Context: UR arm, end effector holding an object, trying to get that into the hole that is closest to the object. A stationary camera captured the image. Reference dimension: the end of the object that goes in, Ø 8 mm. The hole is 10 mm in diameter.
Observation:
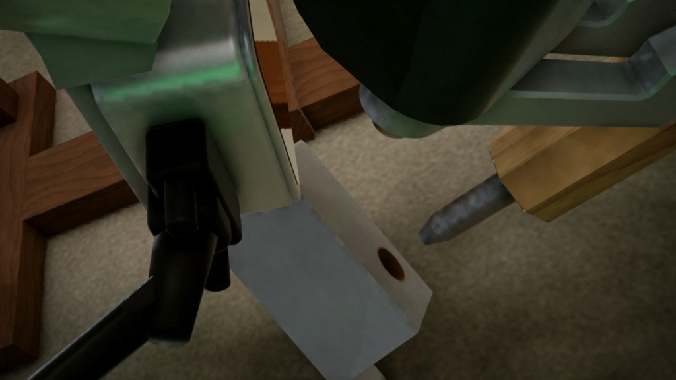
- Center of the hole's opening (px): (391, 264)
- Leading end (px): (423, 238)
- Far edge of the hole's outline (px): (396, 259)
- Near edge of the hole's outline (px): (385, 268)
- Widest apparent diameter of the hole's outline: 38 px
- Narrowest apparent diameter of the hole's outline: 14 px
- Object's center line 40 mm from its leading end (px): (556, 155)
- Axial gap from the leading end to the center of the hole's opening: 13.2 mm
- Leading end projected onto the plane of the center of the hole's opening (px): (383, 268)

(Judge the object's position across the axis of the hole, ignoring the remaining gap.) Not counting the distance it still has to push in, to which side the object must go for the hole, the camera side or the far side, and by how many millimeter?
To the far side, 5.7 mm.

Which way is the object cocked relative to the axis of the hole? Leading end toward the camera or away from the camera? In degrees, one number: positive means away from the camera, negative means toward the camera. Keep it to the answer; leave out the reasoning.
11

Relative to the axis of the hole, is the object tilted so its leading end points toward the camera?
No
